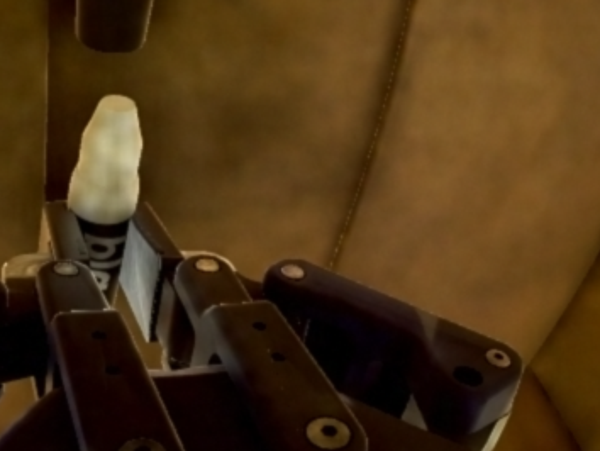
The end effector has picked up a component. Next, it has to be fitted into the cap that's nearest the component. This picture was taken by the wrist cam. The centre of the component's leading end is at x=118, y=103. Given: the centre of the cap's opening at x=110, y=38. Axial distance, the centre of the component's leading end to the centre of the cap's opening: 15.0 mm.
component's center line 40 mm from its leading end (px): x=95, y=236
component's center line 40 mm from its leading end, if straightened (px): x=98, y=236
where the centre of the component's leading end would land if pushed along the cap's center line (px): x=125, y=43
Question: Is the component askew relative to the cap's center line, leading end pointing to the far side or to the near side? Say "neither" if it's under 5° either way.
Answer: neither
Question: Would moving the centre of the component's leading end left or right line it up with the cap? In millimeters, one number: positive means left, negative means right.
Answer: 3.5
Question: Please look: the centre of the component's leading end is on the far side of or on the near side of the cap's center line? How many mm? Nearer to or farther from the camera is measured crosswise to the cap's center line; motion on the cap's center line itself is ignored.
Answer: near side, 1.8 mm
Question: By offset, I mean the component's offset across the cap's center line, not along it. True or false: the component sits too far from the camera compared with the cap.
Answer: False
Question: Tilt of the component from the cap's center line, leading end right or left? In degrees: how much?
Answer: right, 1°
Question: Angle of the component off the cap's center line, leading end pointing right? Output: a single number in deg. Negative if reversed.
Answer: 1
